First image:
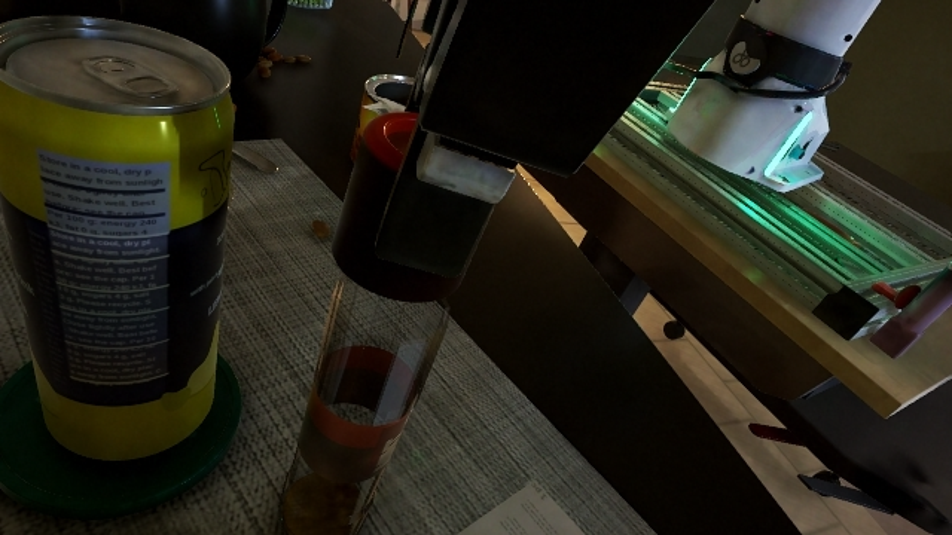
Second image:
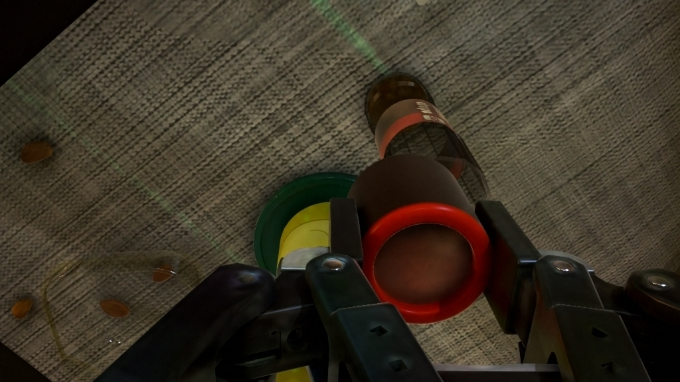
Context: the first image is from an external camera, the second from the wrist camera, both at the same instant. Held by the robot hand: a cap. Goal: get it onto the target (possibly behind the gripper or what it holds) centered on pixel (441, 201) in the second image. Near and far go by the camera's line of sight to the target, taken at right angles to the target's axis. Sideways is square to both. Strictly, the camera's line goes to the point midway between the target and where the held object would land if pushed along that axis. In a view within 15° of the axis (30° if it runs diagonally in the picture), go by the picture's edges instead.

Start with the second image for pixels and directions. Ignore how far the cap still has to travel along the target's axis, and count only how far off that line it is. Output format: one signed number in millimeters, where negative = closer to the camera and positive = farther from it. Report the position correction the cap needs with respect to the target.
4.7
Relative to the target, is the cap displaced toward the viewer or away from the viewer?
Toward the viewer
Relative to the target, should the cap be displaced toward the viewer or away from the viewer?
Away from the viewer
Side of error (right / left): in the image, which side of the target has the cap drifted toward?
Left
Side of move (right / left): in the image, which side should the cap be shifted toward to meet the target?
Right
